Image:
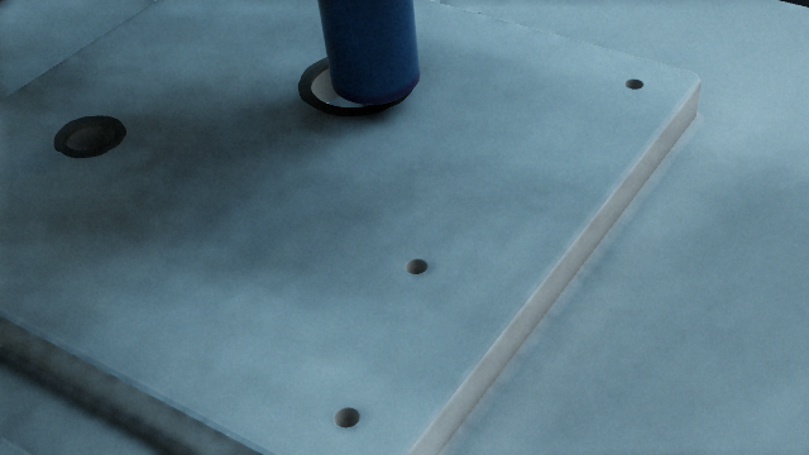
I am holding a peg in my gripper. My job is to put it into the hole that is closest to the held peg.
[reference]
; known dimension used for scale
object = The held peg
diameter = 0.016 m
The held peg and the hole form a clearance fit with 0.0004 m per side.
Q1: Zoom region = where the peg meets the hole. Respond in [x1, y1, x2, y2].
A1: [290, 0, 510, 220]
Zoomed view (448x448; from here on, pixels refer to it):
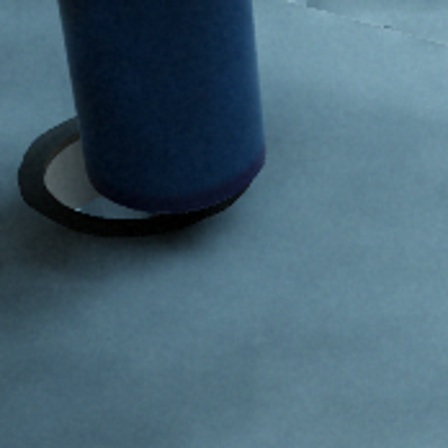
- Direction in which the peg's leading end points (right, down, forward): [0.09, 0.72, 0.69]
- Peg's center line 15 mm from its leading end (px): (157, 15)
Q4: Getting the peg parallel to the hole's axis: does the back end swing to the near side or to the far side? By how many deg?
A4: Far side, 3°
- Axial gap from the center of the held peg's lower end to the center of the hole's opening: 4 mm
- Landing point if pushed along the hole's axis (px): (179, 199)
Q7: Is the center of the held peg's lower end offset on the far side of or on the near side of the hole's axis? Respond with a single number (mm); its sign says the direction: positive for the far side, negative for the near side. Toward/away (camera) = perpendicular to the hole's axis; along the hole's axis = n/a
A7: -6
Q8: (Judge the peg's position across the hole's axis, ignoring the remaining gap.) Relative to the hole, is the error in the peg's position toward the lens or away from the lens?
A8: Toward the lens
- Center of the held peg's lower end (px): (176, 160)
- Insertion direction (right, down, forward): [0.05, 0.76, 0.65]
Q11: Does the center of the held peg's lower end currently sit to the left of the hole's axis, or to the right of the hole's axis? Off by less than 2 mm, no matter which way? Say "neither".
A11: Right
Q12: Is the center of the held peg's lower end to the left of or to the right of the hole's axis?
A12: Right
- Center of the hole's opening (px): (136, 165)
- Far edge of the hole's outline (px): (133, 116)
